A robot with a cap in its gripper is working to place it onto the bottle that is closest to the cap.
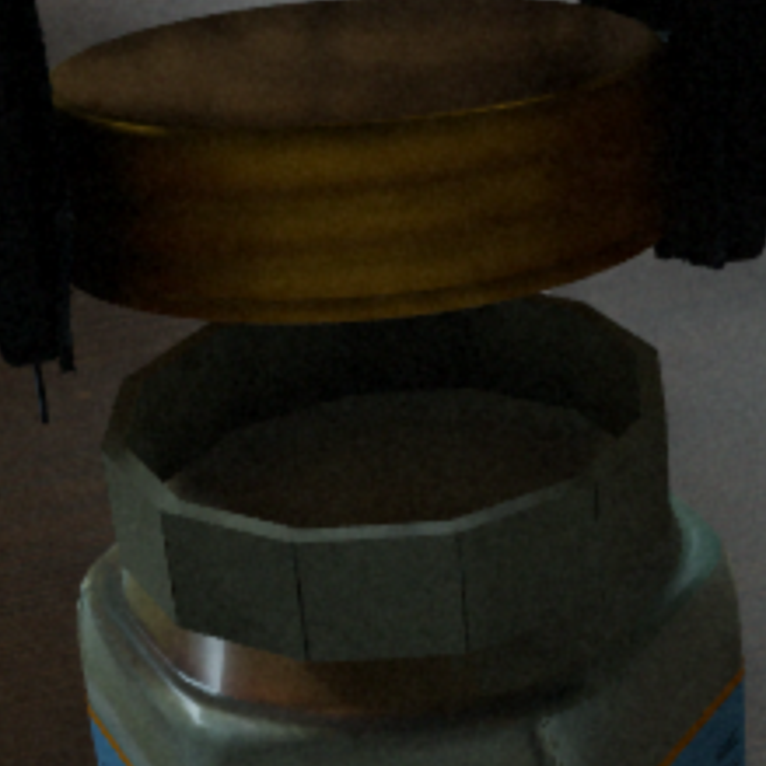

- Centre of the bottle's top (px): [388, 397]
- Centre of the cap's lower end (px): [371, 224]
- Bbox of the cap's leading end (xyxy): [49, 144, 683, 326]
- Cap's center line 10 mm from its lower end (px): [356, 74]
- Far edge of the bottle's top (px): [377, 282]
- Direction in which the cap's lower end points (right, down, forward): [0.04, 0.93, 0.36]
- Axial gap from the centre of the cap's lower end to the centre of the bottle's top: 6.9 mm
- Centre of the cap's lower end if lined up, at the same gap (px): [378, 298]
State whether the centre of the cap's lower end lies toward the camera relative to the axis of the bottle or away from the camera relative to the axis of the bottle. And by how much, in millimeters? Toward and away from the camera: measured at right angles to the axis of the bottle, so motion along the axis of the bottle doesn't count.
Away, 11.6 mm
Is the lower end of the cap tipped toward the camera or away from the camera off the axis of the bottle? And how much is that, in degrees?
Toward, 7 degrees
